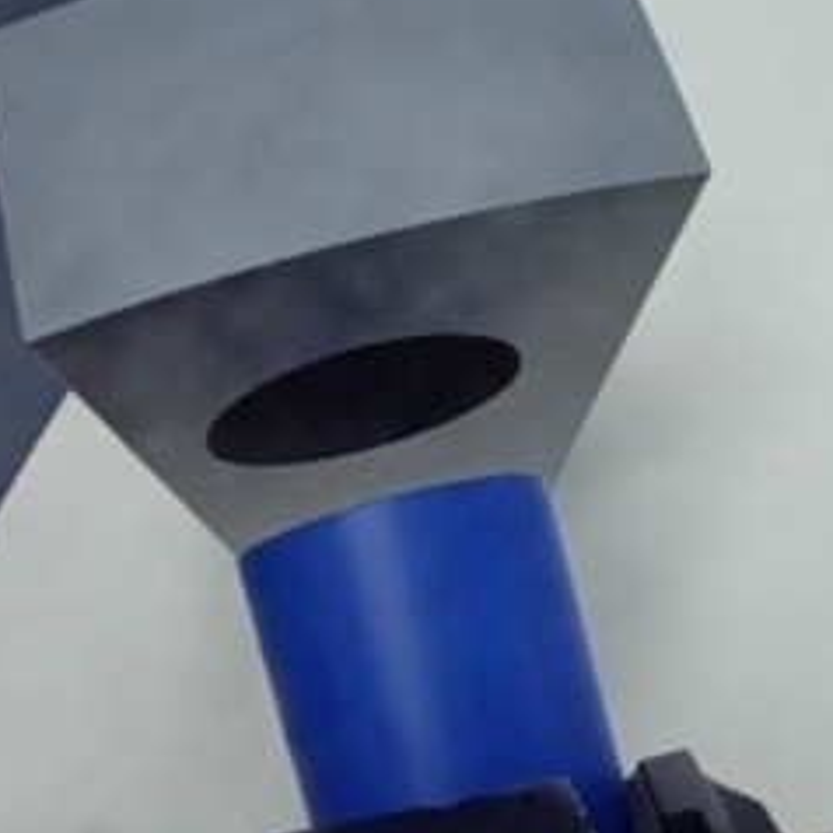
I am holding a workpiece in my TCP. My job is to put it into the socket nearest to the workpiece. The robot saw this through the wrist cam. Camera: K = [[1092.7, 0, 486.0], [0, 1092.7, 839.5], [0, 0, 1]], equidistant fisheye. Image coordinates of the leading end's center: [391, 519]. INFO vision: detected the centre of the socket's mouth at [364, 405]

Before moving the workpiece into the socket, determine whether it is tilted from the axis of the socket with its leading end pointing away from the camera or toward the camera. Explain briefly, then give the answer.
If it were straight, the workpiece would be seen about 78° from end-on
It's seen about 83° from end-on
Its rear end leans 83 - 78 = 5° away from the camera, so its leading end points toward the camera
Answer: Toward
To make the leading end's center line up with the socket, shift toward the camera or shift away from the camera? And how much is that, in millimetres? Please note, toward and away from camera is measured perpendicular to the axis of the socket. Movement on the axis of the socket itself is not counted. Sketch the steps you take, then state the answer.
Leading end at [391, 519], socket at [364, 405]
Gap along the axis ≈ 20.9 mm
Pushed straight in, it lands at [357, 398]
Its miss has a component of 8.8 px toward the camera
Scale that way ≈ 1.93 px/mm
Offset = 8.8 / 1.93 = 4.6 mm
Answer: Away, 4.6 mm
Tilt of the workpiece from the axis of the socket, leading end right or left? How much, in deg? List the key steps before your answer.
Leading end at [391, 519]
30 mm back along its center line: [440, 703]
If it were straight, that would be at [442, 702]
The difference has a component of 2.0 px left
At about 6.44 px/mm, that's 2.0 / 6.44 = 0.3 mm
Its rear end leans asin(0.3 / 30) = 1° that way, so its leading end points right
Answer: Right, 1°
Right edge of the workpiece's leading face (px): [546, 479]
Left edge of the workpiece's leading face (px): [237, 562]
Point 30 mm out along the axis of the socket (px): [412, 577]
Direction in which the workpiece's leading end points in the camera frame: [-0.25, -0.95, -0.18]
